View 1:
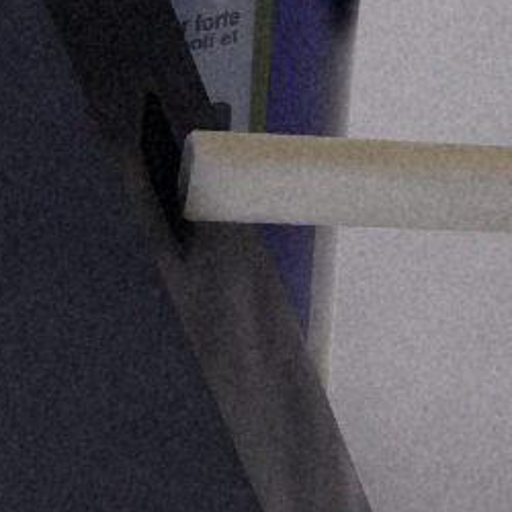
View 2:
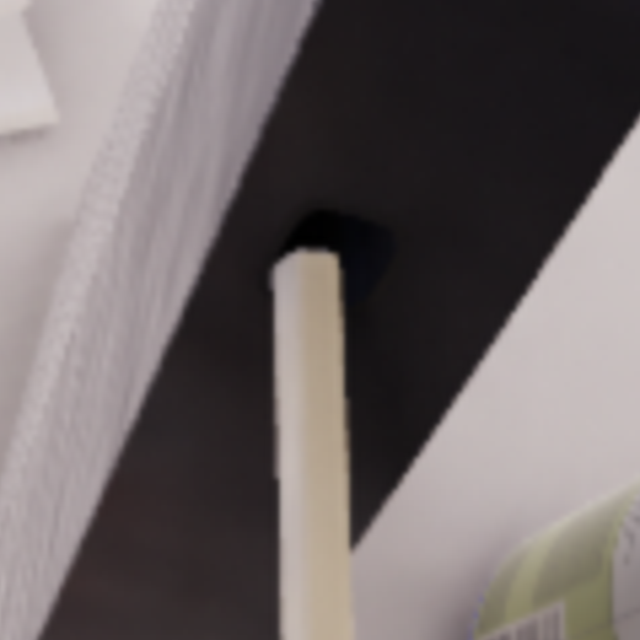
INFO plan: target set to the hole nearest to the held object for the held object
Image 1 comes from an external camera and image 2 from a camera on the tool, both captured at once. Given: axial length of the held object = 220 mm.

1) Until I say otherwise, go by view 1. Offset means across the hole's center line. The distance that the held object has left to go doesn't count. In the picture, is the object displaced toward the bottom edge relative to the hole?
Yes
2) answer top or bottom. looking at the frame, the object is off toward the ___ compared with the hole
bottom
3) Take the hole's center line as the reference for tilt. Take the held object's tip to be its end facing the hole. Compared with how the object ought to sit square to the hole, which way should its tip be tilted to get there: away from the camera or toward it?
Away from the camera
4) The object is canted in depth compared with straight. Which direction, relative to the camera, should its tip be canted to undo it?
Away from the camera
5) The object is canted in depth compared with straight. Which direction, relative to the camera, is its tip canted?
Toward the camera
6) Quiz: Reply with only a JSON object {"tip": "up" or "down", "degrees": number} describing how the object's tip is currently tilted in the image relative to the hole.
{"tip": "up", "degrees": 13}
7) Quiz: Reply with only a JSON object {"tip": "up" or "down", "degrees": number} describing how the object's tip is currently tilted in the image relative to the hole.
{"tip": "up", "degrees": 13}
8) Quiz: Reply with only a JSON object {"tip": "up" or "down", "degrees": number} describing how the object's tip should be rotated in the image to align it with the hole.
{"tip": "down", "degrees": 13}
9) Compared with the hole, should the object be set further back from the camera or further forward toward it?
Further back
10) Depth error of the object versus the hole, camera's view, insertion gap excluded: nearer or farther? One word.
nearer
